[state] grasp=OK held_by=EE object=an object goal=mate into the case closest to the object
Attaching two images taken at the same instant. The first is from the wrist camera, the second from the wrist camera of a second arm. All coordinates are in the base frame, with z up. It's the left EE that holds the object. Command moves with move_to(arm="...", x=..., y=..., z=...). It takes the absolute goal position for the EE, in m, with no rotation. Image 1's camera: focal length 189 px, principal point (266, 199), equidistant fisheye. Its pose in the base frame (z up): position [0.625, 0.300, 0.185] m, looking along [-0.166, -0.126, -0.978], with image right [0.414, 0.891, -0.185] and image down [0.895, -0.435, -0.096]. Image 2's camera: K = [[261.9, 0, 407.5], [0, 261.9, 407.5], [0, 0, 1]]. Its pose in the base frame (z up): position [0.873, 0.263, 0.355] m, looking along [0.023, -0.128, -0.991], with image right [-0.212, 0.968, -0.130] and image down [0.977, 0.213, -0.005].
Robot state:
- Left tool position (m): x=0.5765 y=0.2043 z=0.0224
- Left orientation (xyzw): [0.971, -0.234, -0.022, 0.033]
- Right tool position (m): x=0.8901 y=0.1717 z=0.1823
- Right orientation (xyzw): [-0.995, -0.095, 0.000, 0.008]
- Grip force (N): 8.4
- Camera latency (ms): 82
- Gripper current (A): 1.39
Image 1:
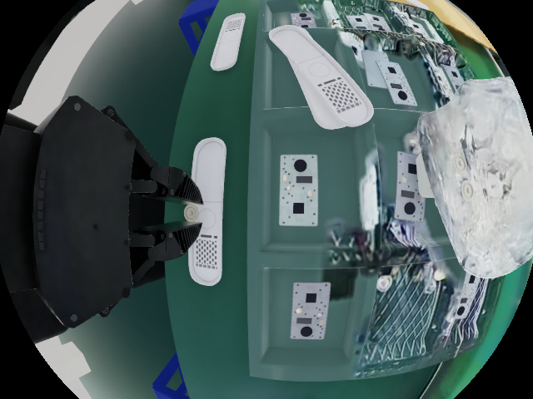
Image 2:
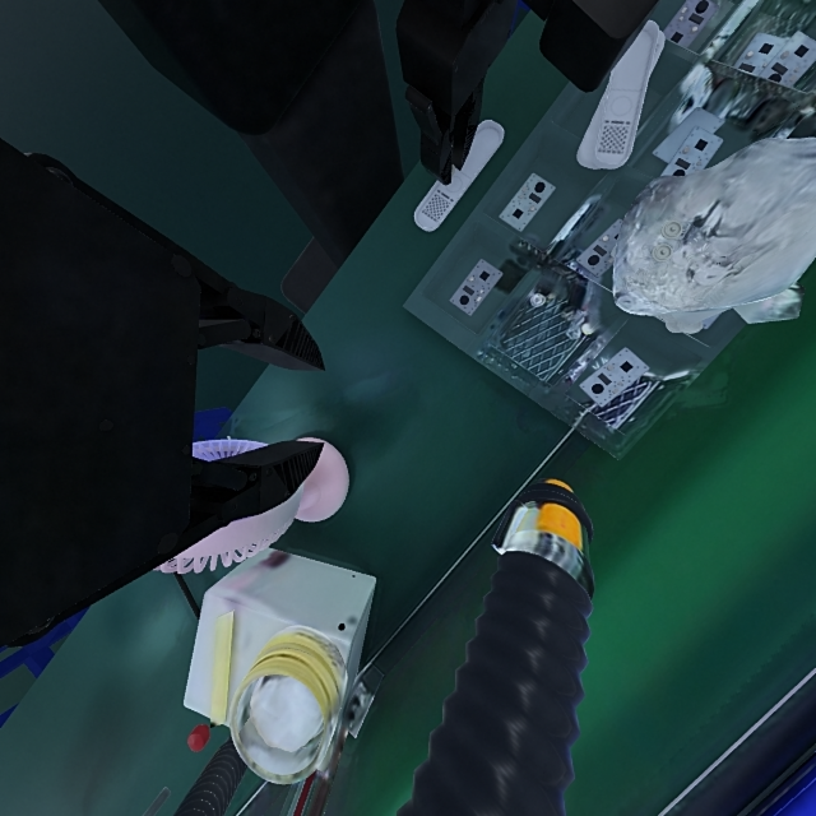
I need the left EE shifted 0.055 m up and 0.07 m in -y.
move_to(arm="left", x=0.5765, y=0.1343, z=0.0774)
